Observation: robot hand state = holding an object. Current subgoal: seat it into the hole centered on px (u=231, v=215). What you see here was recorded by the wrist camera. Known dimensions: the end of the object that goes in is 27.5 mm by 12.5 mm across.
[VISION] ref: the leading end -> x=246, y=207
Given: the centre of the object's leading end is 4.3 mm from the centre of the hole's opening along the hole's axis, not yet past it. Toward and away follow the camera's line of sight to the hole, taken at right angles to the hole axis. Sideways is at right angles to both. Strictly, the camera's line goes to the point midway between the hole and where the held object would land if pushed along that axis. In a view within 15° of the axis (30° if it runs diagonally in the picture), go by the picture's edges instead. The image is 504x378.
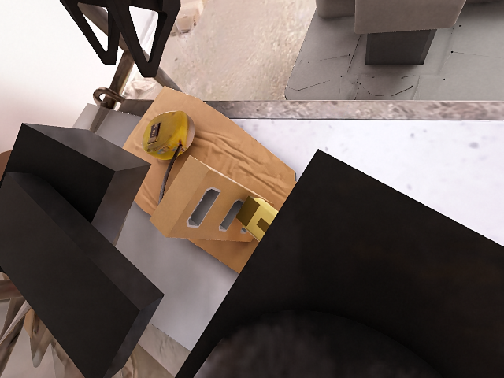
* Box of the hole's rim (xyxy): [220, 200, 242, 230]
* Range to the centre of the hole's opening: 17.9 cm
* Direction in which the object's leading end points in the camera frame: [-0.63, -0.48, 0.61]
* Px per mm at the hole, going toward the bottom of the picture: 1.2
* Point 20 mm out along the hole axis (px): x=248, y=228
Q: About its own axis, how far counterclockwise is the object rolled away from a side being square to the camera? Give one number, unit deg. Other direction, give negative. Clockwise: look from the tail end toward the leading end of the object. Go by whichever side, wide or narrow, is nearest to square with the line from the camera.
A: 17
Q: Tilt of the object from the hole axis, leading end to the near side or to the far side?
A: Far side
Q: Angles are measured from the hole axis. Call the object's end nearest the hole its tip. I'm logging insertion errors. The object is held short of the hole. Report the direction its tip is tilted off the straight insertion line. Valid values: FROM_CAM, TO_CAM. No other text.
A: FROM_CAM
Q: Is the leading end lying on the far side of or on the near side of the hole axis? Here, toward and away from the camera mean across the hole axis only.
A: Far side
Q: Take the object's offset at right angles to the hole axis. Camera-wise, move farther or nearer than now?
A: Nearer
